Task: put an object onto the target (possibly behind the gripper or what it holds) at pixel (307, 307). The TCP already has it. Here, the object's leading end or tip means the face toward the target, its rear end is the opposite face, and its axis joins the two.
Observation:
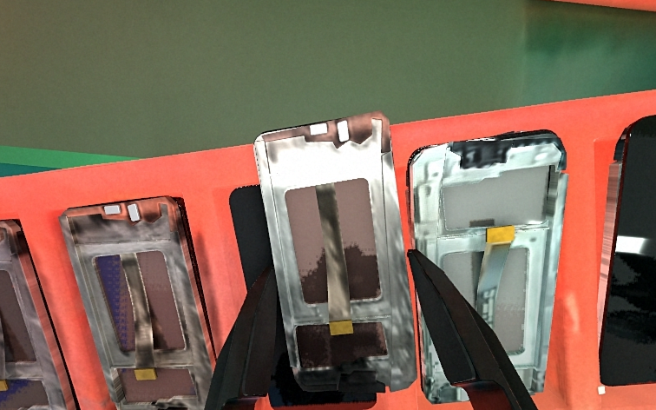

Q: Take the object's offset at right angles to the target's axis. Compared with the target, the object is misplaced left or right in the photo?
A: Right
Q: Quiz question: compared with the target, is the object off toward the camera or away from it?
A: Toward it
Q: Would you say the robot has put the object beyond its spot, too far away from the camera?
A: No
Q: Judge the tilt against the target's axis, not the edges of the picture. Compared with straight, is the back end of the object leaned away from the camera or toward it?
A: Toward the camera
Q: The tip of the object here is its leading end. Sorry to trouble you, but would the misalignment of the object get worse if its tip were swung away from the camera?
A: Yes
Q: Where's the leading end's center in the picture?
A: [338, 264]
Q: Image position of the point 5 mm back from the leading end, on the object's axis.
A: [339, 268]
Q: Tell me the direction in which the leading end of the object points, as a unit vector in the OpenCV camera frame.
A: [0.05, -0.13, 0.99]
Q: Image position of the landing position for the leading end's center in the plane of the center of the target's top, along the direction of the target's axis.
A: [338, 261]
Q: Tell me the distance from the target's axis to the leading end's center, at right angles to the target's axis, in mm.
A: 36.0
